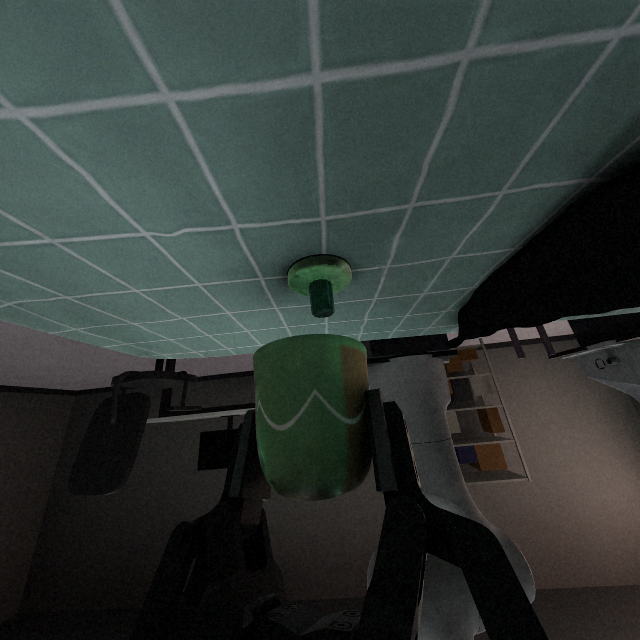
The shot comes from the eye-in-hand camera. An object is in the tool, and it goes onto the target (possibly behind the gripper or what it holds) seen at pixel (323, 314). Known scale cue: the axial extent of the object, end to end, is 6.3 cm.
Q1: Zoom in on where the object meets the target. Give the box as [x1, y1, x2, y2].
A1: [190, 290, 370, 470]
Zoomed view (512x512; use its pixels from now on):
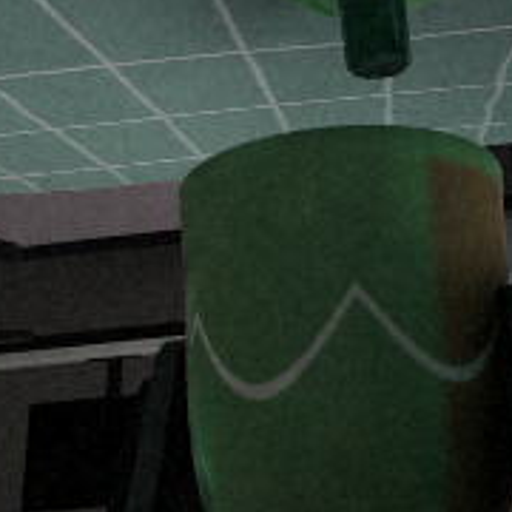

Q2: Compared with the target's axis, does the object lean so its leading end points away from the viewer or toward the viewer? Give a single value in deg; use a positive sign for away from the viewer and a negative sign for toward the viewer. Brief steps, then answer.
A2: If it were straight, the object would be seen about 77° from end-on
It's seen about 71° from end-on
Its tail end leans 77 - 71 = 6° toward the viewer, so its leading end points away from the viewer
Answer: 6

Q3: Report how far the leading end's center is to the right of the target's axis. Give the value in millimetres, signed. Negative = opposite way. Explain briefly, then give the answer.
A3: Leading end at [342, 187], target at [378, 69]
Gap along the axis ≈ 22.5 mm
Pushed straight on, it lands at [333, 78]
Its miss has a component of 46.2 px to the left
Scale that way ≈ 4.95 px/mm
Offset = 46.2 / 4.95 = 9.3 mm
Answer: -9.3

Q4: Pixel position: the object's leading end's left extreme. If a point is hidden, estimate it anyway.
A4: [183, 202]

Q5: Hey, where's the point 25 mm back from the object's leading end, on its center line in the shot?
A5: [352, 323]

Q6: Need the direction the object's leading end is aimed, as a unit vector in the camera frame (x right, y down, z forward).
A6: [-0.09, -0.89, 0.45]

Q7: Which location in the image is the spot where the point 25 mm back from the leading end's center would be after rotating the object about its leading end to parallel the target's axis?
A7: [352, 324]
